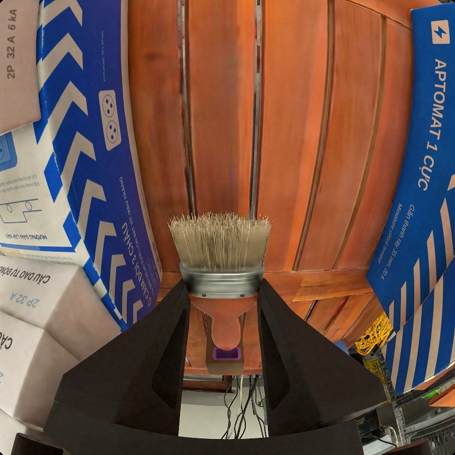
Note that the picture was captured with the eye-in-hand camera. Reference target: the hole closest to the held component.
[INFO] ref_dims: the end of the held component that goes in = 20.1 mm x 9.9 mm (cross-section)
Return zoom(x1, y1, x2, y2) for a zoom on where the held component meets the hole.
zoom(180, 270, 280, 370)
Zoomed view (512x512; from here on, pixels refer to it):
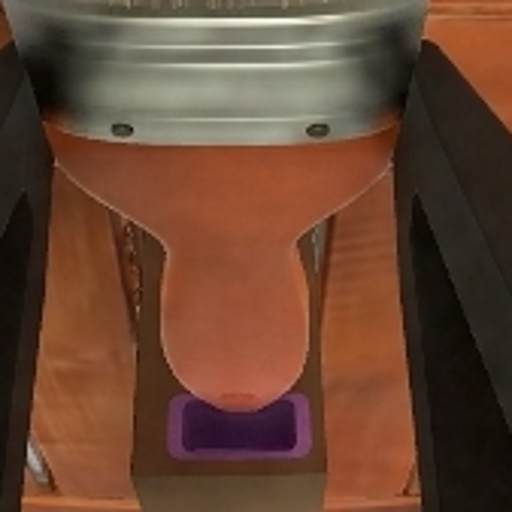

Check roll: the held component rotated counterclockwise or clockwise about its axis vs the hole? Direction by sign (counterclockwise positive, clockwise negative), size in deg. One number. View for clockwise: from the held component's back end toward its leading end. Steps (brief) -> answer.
Across its leading end, its midline runs from [219, 394] to [261, 394]
Matched to the hole, that would run from [219, 394] to [261, 393]
So it's rolled about 1° clockwise
Answer: -1

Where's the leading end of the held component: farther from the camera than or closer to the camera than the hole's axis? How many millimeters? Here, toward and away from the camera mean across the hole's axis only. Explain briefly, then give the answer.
Leading end at [240, 394], hole at [239, 426]
Gap along the axis ≈ 5.8 mm
Pushed straight in, it lands at [240, 406]
Its miss has a component of 20.1 px farther from the camera
Scale that way ≈ 4.69 px/mm
Offset = 20.1 / 4.69 = 4.3 mm
Answer: 4.3 mm farther

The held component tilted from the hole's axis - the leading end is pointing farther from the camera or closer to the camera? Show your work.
If it were straight, the held component would be seen about 24° from end-on
It's seen about 14° from end-on
Its back end leans 24 - 14 = 10° closer to the camera, so its leading end points farther from the camera
Answer: farther
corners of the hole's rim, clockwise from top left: [182, 400], [295, 399], [297, 451], [181, 452]
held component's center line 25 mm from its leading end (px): [237, 358]
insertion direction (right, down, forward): [0.02, 0.82, 0.58]
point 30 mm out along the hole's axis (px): [235, 361]
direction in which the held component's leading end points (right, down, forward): [0.01, 0.71, 0.70]
